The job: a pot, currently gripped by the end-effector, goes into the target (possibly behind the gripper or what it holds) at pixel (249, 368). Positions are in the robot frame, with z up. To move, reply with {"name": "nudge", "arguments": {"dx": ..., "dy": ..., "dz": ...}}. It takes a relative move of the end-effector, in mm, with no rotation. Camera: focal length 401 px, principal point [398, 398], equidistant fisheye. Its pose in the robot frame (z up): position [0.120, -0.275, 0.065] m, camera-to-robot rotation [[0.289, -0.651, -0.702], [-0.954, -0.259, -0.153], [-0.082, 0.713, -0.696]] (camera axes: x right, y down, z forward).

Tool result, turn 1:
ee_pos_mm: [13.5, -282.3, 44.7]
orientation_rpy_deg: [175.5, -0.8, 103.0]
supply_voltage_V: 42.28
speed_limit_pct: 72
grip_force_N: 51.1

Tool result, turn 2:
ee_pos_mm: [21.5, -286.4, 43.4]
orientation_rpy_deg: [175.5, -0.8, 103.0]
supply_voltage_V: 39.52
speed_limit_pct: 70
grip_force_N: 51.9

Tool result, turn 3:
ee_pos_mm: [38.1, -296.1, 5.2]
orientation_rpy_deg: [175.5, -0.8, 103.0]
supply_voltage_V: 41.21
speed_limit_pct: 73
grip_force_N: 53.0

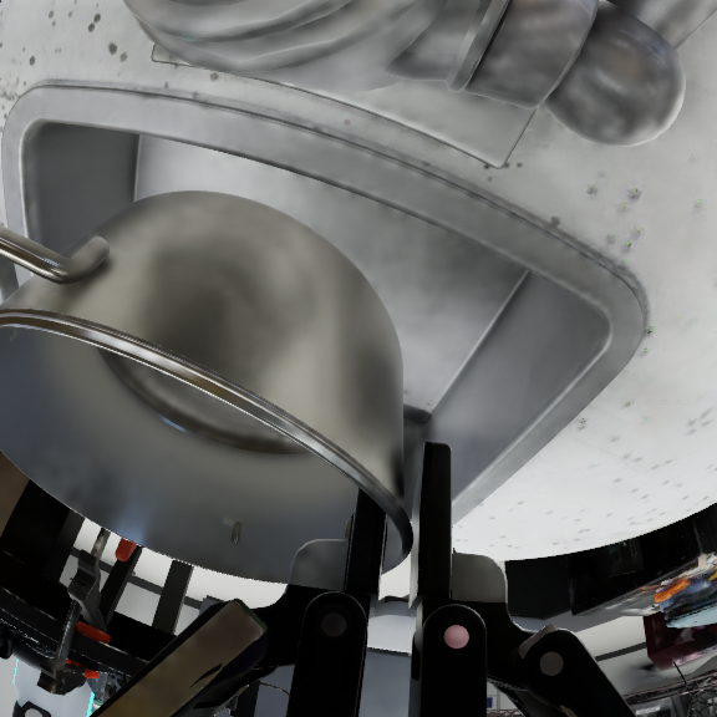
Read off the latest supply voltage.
41.21 V

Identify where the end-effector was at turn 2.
[21.5, -286.4, 43.4]

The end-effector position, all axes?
[38.1, -296.1, 5.2]

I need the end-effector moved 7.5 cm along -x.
{"name": "nudge", "arguments": {"dx": -75.0, "dy": 0.0, "dz": 0.0}}

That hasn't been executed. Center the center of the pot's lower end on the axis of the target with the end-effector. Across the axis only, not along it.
{"name": "nudge", "arguments": {"dx": -19.5, "dy": -4.2, "dz": 0.0}}
